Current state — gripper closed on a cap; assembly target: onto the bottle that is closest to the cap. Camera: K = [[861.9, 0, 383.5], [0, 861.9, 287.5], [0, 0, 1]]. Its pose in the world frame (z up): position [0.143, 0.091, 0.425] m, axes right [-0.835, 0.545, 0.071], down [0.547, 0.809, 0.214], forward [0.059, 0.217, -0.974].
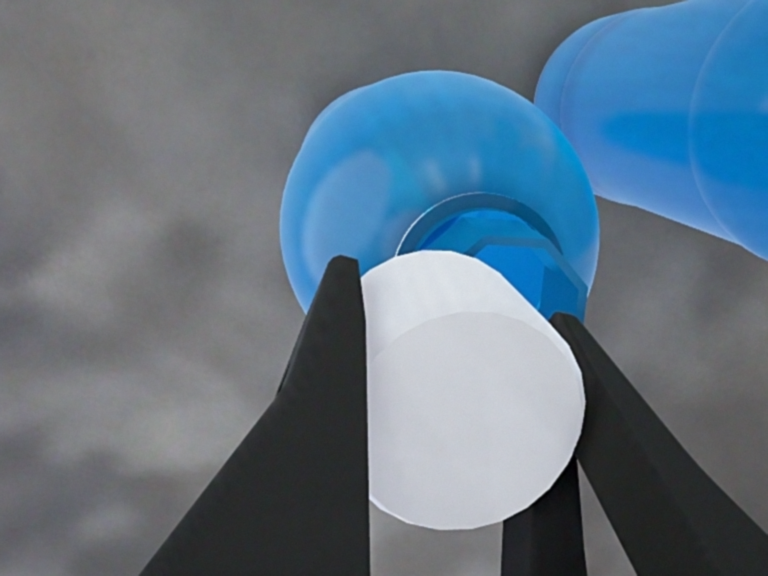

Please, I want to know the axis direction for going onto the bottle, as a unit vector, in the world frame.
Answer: [0.00, 0.00, -1.00]

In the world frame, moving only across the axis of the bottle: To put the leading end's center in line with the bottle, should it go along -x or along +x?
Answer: -x

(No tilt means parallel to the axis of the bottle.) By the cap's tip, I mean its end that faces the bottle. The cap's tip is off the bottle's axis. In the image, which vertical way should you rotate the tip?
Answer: Down

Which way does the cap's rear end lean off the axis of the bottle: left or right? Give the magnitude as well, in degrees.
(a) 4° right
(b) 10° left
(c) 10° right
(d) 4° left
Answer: a

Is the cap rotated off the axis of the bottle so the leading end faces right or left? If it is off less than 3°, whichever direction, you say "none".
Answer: left

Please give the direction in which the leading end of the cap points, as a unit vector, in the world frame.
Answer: [0.02, -0.10, -1.00]

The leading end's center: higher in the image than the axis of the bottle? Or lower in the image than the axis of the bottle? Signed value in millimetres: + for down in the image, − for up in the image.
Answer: 4.0

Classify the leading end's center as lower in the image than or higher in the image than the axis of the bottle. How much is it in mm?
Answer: 4.0 mm lower

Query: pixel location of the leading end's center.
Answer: x=428, y=352

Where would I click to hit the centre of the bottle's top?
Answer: x=508, y=313

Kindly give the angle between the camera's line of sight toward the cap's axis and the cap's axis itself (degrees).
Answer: 23

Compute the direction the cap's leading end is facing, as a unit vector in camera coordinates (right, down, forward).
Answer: [-0.14, -0.28, 0.95]

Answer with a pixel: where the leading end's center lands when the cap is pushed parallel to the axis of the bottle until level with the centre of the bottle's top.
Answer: x=423, y=340

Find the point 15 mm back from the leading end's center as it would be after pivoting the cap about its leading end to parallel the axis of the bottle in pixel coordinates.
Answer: x=443, y=386

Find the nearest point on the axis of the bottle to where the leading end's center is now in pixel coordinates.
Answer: x=517, y=324
